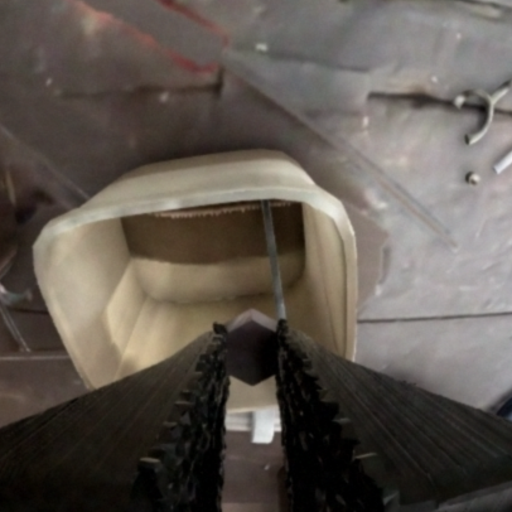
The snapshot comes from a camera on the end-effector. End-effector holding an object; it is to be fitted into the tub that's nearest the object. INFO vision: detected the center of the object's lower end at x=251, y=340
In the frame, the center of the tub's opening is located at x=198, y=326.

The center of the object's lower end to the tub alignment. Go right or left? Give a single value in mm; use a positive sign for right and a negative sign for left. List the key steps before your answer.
Leading end at x=251, y=340, tub at x=198, y=326
Gap along the axis ≈ 35.6 mm
Pushed straight in, it lands at x=250, y=271
Its miss has a component of 47.6 px right
Scale that way ≈ 2.82 px/mm
Offset = 47.6 / 2.82 = 16.9 mm
So: -16.9
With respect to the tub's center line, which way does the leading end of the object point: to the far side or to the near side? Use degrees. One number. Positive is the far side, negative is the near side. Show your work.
If it were straight, the object would be seen about 40° from end-on
It's seen about 23° from end-on
Its rear end leans 40 - 23 = 17° to the near side, so its leading end points to the far side
So: 17
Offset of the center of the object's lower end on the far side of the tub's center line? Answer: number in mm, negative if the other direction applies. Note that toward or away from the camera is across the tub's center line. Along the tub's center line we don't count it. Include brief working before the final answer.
Leading end at x=251, y=340, tub at x=198, y=326
Gap along the axis ≈ 35.6 mm
Pushed straight in, it lands at x=250, y=271
Its miss has a component of 59.4 px to the near side
Scale that way ≈ 2.31 px/mm
Offset = 59.4 / 2.31 = 25.7 mm
So: -25.7
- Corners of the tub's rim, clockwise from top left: x=26, y=230, x=344, y=188, x=344, y=394, x=105, y=411
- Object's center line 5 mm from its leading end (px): x=252, y=347
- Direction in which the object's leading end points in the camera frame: [-0.02, -0.14, 0.99]
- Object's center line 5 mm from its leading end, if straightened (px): x=252, y=352
